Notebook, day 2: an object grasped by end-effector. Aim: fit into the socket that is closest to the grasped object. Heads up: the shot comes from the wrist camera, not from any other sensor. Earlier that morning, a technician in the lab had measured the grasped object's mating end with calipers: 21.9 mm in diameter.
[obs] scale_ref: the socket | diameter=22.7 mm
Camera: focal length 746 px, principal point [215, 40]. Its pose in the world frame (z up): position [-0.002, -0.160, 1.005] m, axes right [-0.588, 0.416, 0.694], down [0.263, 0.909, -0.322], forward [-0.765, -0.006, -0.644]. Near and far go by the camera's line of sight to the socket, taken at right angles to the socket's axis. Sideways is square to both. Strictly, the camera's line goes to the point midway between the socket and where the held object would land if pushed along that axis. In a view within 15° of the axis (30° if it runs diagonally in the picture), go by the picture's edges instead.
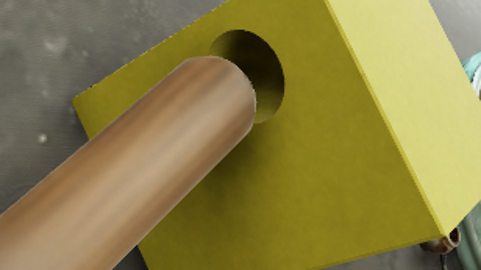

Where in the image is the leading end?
[226, 87]

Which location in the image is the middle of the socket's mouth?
[243, 77]

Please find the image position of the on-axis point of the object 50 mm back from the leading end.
[74, 225]

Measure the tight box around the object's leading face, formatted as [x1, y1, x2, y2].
[194, 52, 259, 120]

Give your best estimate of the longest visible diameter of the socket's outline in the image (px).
97 px

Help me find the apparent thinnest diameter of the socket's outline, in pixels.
75 px

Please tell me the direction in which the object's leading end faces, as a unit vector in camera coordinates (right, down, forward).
[0.58, -0.48, 0.66]

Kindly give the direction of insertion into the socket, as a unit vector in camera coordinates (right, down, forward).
[0.61, -0.21, 0.76]

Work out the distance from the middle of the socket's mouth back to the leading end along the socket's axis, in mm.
3.3 mm

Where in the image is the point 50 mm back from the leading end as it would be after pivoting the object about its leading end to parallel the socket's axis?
[61, 157]

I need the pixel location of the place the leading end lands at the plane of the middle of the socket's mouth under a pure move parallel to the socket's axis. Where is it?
[234, 83]

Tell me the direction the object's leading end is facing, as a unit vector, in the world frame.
[-0.97, -0.20, 0.14]

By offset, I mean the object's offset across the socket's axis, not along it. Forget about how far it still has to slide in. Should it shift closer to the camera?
Yes

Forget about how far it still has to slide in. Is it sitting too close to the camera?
No

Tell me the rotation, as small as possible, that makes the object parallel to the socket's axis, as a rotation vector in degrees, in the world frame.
[0, -8, -15]

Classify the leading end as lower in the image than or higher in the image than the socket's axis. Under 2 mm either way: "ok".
ok

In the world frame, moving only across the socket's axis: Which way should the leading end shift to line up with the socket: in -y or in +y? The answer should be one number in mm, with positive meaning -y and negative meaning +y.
0.6

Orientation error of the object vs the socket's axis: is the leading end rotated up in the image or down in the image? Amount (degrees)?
Up, 14.8°

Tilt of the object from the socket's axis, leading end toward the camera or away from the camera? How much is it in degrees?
Toward, 8.3°

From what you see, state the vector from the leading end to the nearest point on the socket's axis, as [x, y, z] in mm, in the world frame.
[0.0, -0.6, 3.3]

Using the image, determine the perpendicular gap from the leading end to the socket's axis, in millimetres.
3.3 mm
